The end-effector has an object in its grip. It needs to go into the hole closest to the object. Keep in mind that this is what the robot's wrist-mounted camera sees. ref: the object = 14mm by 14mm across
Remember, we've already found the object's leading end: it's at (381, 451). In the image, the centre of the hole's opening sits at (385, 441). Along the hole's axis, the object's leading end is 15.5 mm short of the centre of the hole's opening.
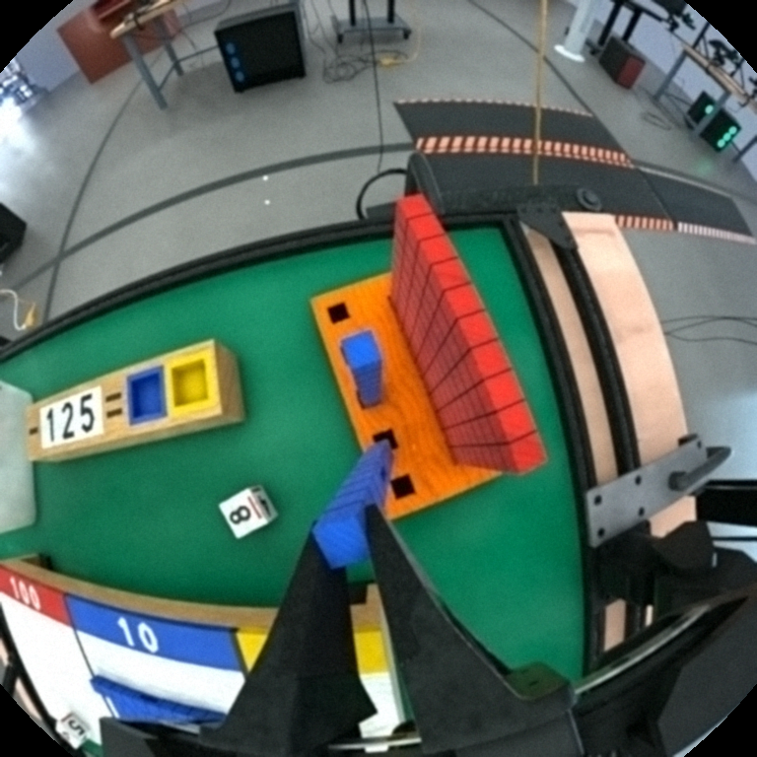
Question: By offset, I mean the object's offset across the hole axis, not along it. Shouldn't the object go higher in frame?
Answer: Yes
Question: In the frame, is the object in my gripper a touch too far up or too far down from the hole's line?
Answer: down
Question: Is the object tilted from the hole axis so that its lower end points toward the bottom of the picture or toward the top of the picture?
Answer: up
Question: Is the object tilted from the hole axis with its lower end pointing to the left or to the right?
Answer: right
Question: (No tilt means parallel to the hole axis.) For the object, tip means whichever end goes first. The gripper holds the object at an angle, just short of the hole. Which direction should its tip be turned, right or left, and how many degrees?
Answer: Left, 5 degrees
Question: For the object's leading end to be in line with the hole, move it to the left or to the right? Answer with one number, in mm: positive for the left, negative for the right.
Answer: -3
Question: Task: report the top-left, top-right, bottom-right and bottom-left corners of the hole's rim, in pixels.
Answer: (371, 434), (392, 427), (399, 448), (379, 455)
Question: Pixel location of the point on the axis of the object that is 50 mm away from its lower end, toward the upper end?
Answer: (374, 469)
